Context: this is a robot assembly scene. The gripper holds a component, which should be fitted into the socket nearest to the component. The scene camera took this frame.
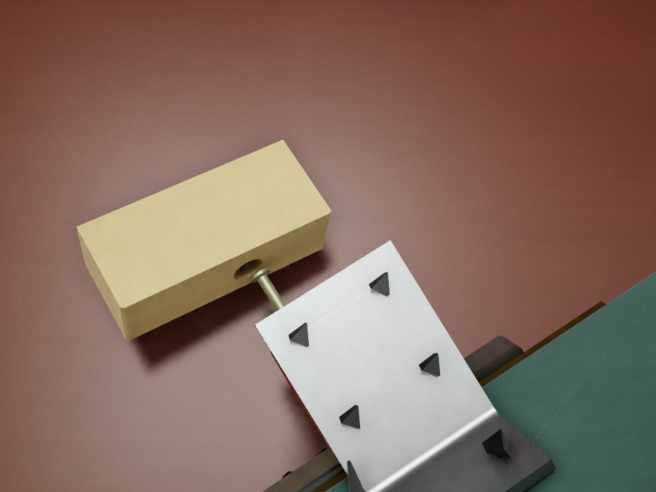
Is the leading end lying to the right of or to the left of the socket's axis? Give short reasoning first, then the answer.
Leading end at (259, 273), socket at (248, 269)
Gap along the axis ≈ 2.0 mm
Pushed straight in, it lands at (255, 268)
Its miss has a component of 7.2 px to the right
Scale that way ≈ 3.63 px/mm
Offset = 7.2 / 3.63 = 2.0 mm
Answer: Right

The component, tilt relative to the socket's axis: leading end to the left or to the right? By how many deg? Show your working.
Leading end at (259, 273)
10 mm back along its center line: (278, 303)
If it were straight, that would be at (277, 302)
The difference has a component of 0.5 px to the right
At about 3.67 px/mm, that's 0.5 / 3.67 = 0.1 mm
Its back end leans asin(0.1 / 10) = 1° that way, so its leading end points to the left
Answer: 1° left

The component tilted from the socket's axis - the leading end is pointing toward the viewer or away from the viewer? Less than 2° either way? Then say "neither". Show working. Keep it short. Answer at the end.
Leading end at (259, 273)
10 mm back along its center line: (278, 303)
If it were straight, that would be at (277, 302)
The difference has a component of 2.4 px away from the viewer
At about 1.27 px/mm, that's 2.4 / 1.27 = 1.9 mm
Its back end leans asin(1.9 / 10) = 11° that way, so its leading end points toward the viewer
Answer: Toward
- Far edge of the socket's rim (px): (251, 274)
